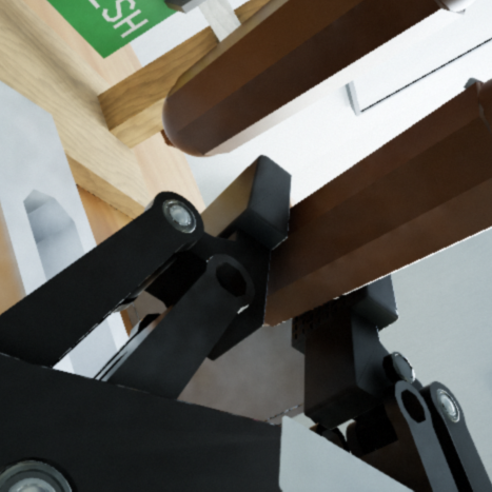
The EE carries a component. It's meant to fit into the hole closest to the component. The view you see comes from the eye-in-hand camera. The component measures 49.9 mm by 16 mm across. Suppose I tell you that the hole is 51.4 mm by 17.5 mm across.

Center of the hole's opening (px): (78, 300)
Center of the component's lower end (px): (208, 212)
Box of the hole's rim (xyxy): [24, 191, 130, 428]
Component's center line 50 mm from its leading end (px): (427, 73)
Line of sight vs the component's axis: 43.2 degrees
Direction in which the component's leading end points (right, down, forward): [-0.60, 0.35, 0.72]
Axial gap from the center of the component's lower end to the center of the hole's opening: 31.1 mm
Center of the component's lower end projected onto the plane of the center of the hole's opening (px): (82, 282)
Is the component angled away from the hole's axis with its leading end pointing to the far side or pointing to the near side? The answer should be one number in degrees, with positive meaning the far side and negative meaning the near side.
34.6
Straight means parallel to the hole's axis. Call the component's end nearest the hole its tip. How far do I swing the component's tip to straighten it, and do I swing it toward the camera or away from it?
34.6°, toward the camera
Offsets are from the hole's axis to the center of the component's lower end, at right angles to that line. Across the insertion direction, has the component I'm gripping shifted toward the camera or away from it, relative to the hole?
It has shifted away from the camera.
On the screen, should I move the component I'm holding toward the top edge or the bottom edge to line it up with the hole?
bottom
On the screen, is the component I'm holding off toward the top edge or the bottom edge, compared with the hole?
top
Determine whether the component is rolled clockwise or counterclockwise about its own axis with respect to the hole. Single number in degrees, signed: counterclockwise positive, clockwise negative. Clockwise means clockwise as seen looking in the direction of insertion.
8.2
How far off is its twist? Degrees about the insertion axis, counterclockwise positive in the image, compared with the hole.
+8.2
